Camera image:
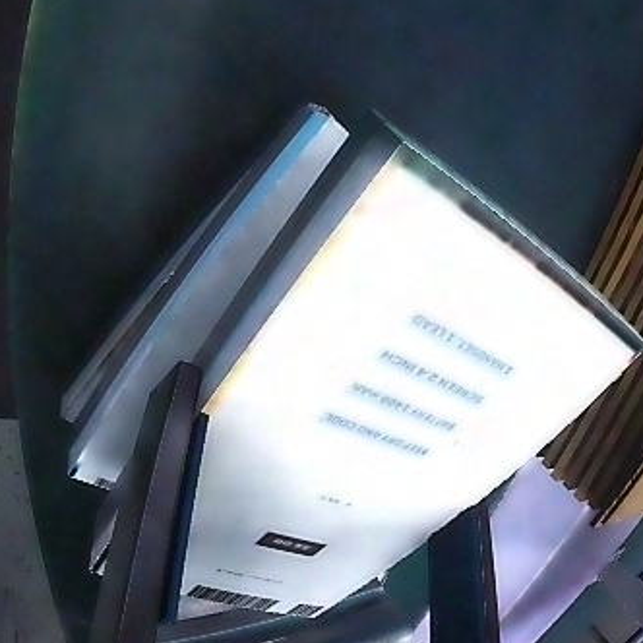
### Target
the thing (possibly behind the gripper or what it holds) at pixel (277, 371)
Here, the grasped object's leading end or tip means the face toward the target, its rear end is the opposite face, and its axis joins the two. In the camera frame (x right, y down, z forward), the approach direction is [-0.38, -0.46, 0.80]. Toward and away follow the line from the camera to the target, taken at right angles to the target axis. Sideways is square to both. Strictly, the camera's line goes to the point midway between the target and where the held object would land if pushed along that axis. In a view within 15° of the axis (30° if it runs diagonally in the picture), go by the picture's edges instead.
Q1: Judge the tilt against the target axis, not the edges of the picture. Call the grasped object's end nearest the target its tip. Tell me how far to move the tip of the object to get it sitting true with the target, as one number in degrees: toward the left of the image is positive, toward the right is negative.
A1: 14°
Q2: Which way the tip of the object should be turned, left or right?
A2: It should be turned to the left.
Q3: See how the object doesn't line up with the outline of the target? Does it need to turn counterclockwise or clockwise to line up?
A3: clockwise
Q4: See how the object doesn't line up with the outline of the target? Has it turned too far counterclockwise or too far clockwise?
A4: counterclockwise
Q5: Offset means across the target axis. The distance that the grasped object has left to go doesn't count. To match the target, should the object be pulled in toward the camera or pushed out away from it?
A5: Pushed out
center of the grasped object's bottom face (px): [326, 423]
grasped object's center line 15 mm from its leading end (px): [334, 464]
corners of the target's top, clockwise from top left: [330, 114], [484, 264], [248, 531], [66, 476]
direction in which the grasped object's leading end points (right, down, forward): [-0.15, -0.56, 0.82]
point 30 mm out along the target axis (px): [307, 426]
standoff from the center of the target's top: 39 mm
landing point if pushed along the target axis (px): [283, 352]
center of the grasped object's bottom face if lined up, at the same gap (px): [318, 445]
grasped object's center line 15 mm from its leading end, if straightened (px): [347, 458]
